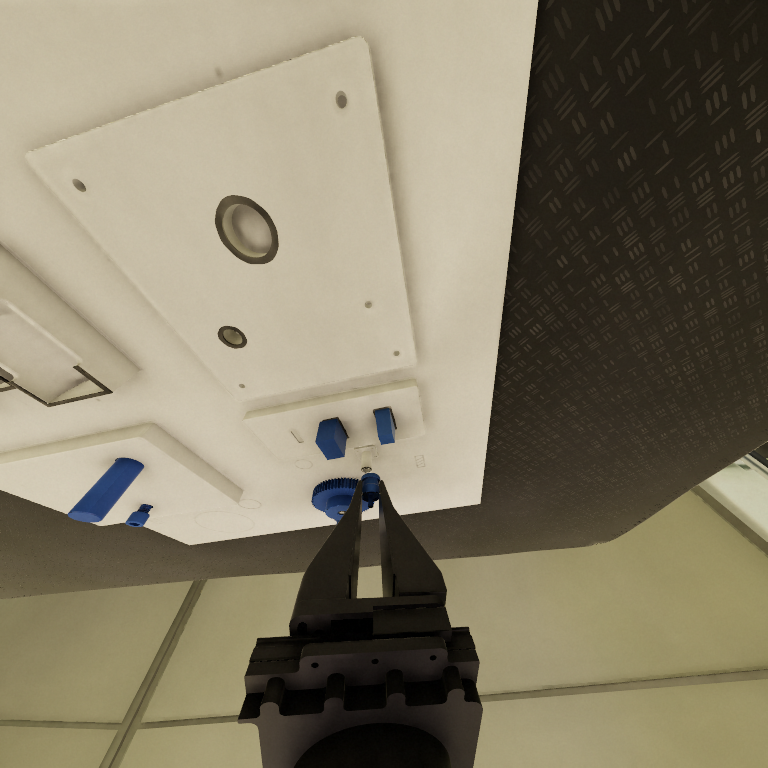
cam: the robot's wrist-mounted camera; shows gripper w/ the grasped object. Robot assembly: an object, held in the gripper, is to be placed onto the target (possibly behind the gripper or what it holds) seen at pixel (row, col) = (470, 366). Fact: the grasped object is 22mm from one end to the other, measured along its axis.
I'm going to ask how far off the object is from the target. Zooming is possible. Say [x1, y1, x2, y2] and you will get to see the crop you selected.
[320, 430, 420, 530]
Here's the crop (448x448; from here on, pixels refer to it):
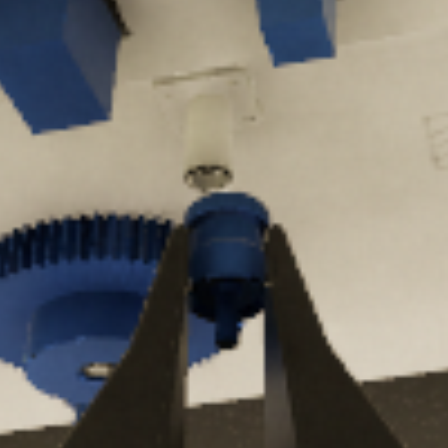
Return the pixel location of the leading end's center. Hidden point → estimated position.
[227, 216]
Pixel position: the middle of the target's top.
[208, 180]
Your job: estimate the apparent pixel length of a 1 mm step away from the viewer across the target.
3.0
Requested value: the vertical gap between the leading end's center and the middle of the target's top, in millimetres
8.2 mm
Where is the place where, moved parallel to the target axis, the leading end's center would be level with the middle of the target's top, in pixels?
[226, 172]
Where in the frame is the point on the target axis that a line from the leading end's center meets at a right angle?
[208, 224]
